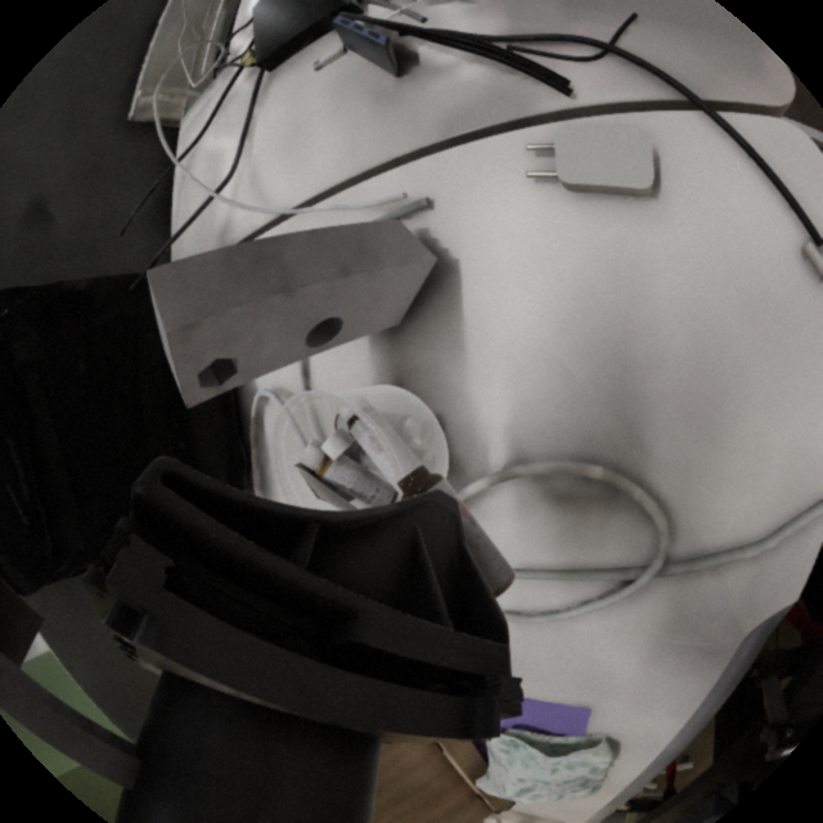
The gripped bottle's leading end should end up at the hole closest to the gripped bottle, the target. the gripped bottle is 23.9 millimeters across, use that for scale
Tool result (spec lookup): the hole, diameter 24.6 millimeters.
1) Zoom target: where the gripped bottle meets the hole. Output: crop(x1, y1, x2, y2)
crop(120, 200, 600, 680)
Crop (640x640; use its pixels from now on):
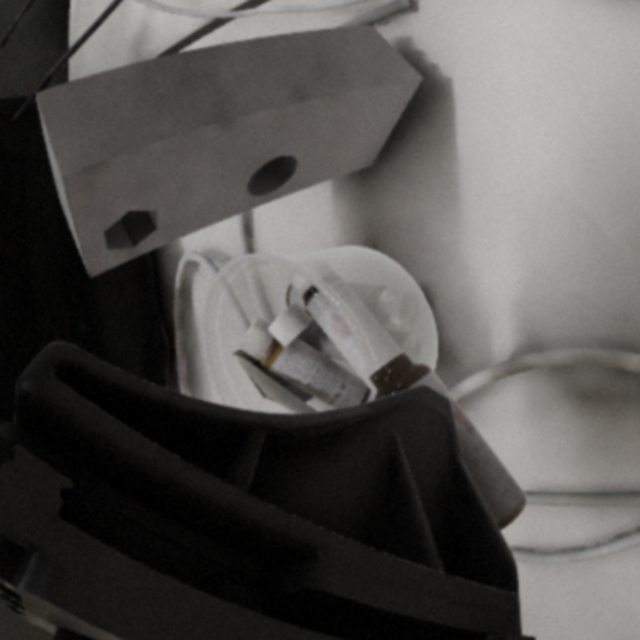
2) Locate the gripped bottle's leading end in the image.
(387, 364)
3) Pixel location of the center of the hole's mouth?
(272, 176)
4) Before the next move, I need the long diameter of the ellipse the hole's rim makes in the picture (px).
58
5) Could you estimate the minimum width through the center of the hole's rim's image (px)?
27
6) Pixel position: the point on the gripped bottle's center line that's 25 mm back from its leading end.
(428, 421)
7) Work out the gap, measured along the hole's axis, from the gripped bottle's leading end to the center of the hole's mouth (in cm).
9.13
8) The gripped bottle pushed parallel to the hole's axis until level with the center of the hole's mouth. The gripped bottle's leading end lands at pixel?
(254, 172)
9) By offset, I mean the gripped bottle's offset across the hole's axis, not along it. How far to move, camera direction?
11.2 mm away from the camera.
